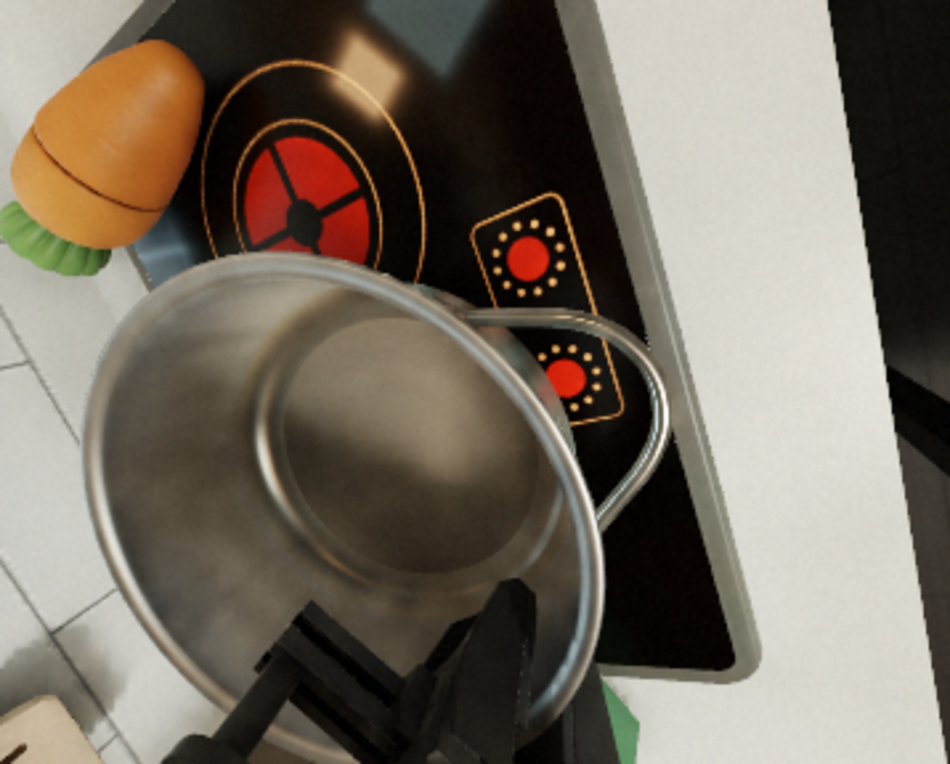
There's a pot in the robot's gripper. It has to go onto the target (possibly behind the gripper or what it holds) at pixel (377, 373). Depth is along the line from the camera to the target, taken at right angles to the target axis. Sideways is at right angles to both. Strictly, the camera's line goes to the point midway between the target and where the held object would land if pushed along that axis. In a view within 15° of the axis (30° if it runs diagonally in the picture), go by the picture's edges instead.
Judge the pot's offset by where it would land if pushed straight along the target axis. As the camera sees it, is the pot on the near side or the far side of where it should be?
the near side
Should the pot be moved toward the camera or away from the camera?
away from the camera
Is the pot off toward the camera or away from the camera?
toward the camera
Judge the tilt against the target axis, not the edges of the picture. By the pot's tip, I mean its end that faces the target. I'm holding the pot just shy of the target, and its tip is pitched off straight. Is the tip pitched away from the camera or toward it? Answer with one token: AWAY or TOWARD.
AWAY
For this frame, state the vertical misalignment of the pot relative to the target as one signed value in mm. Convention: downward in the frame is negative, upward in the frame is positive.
-27.1 mm
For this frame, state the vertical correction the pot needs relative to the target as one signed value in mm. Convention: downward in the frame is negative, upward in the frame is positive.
+27.1 mm
